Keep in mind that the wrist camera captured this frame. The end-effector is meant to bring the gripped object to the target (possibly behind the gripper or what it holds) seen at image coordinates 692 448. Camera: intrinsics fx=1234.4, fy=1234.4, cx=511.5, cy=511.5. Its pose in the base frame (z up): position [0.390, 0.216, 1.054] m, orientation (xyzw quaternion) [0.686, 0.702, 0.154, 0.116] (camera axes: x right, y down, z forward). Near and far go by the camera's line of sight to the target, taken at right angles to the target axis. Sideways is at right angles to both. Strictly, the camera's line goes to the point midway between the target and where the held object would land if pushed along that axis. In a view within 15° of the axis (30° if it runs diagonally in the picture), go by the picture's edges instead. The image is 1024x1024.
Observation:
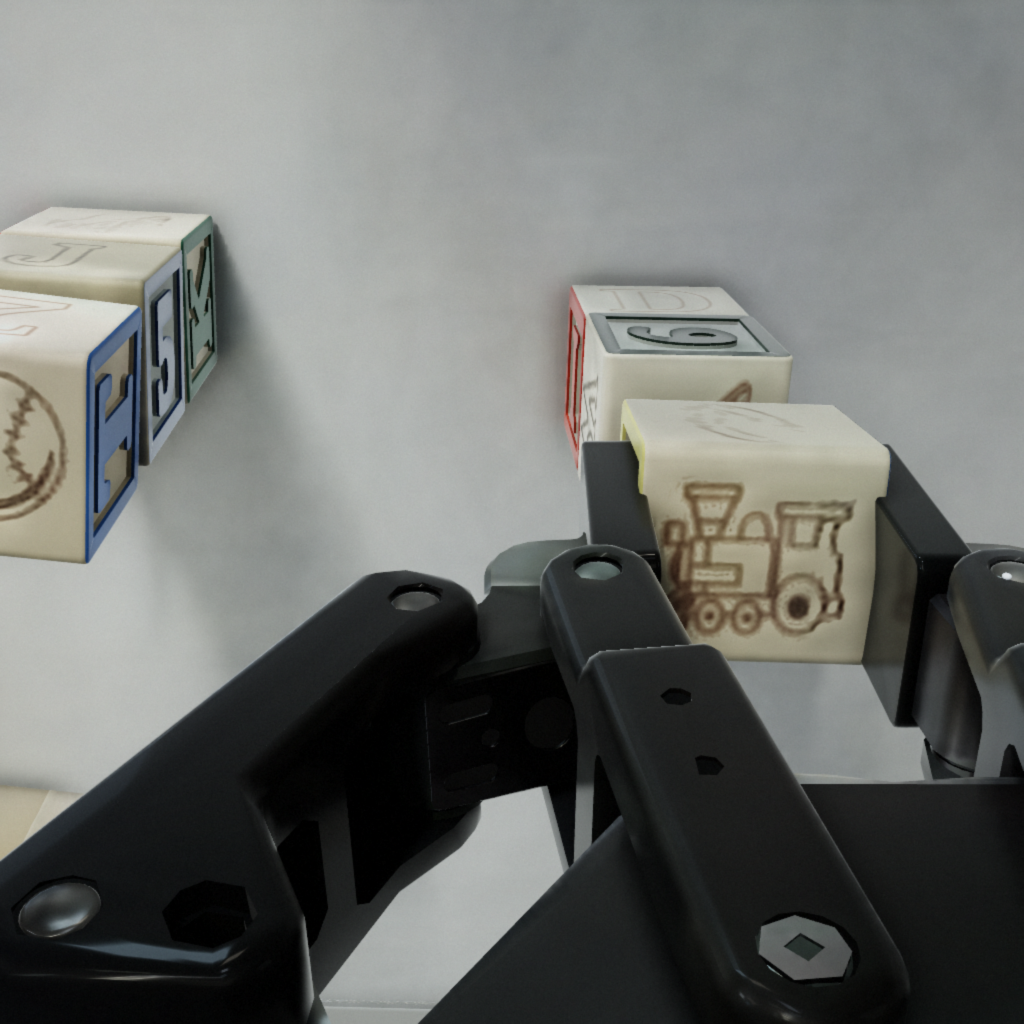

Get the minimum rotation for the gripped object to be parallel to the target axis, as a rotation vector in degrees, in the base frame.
[-3, 5, 0]

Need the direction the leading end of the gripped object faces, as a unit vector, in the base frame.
[0.10, 0.05, -0.99]

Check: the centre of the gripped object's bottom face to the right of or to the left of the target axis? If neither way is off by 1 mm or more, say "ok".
ok

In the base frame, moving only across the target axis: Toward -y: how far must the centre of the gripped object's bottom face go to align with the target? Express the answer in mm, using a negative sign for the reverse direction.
0.3

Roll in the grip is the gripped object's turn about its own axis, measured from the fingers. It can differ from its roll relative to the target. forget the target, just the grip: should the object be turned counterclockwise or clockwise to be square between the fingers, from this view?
counterclockwise

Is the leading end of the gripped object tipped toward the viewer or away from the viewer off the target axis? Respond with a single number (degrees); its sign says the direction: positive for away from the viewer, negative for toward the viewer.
6

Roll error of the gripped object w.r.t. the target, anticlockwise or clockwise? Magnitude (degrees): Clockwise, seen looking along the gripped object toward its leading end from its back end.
0°

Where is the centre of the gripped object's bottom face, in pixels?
(719, 495)

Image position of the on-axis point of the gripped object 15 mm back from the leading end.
(738, 526)

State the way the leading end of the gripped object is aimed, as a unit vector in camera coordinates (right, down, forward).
[0.00, -0.28, 0.96]

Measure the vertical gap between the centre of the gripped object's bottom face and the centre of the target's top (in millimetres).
20.2 mm

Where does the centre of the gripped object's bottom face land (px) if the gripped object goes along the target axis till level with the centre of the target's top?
(694, 449)

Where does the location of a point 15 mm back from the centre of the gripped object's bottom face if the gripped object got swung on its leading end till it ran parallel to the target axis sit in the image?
(742, 536)

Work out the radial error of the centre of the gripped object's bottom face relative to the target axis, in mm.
0.3 mm
